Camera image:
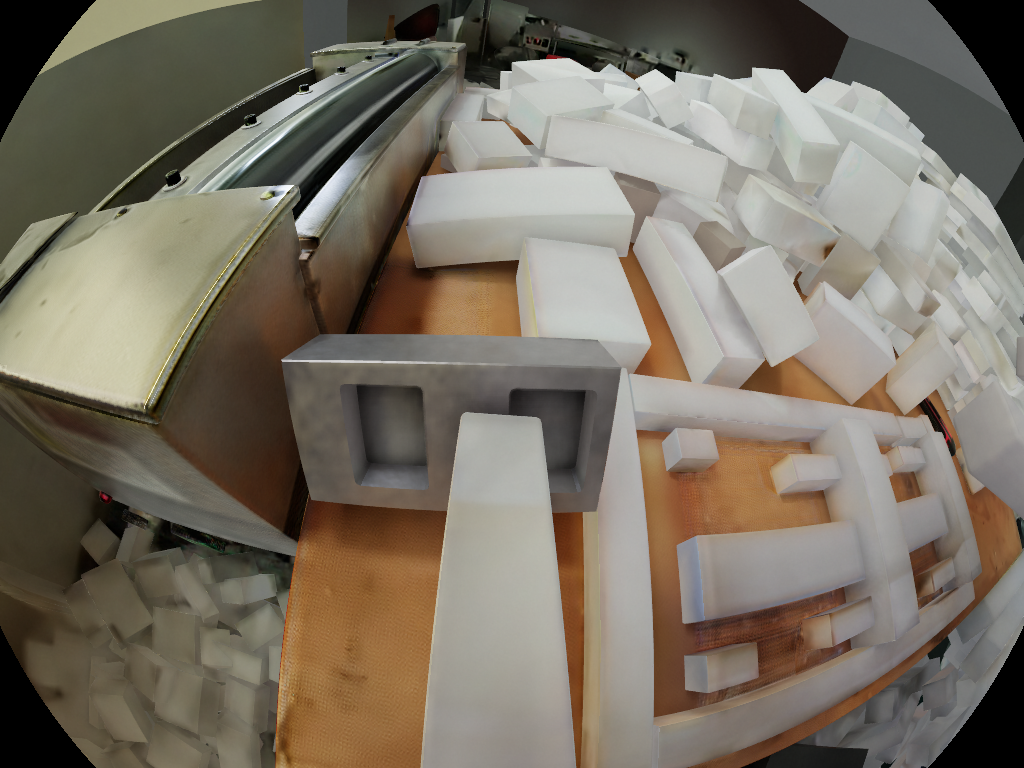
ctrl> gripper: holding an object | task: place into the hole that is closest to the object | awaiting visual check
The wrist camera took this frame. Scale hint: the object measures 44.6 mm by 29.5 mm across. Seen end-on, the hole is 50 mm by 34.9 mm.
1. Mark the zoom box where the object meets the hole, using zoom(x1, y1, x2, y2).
zoom(180, 228, 720, 768)
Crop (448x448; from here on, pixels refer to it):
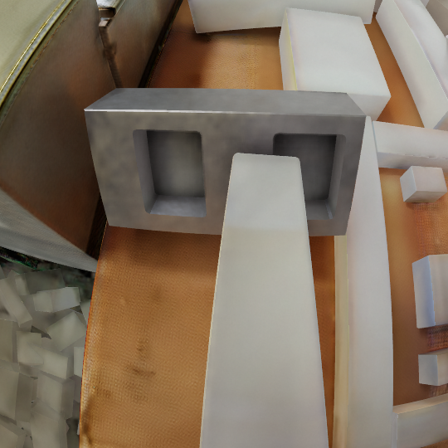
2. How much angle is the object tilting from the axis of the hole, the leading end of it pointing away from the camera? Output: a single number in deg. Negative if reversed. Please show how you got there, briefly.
If it were straight, the object would be seen about 32° from end-on
It's seen about 43° from end-on
Its tail end leans 43 - 32 = 11° further from the camera, so its leading end points nearer to the camera
Answer: -11
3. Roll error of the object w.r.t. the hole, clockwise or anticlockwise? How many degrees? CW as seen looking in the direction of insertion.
3° clockwise
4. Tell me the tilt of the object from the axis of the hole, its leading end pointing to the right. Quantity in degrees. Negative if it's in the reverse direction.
2
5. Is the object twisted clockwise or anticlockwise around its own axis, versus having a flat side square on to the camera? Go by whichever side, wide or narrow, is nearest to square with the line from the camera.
Clockwise
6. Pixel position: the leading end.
(263, 190)
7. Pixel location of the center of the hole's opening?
(306, 180)
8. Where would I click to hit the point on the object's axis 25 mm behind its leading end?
(262, 229)
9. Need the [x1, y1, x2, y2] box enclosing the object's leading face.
[232, 151, 299, 221]
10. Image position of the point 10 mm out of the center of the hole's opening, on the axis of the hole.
(309, 190)
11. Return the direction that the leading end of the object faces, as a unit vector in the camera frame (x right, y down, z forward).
[-0.01, -0.53, 0.85]
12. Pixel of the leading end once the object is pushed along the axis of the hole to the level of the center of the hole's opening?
(263, 183)
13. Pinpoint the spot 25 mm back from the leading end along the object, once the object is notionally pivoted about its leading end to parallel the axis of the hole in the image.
(263, 222)
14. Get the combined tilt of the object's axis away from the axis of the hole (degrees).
11
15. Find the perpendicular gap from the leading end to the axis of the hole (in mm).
21.6
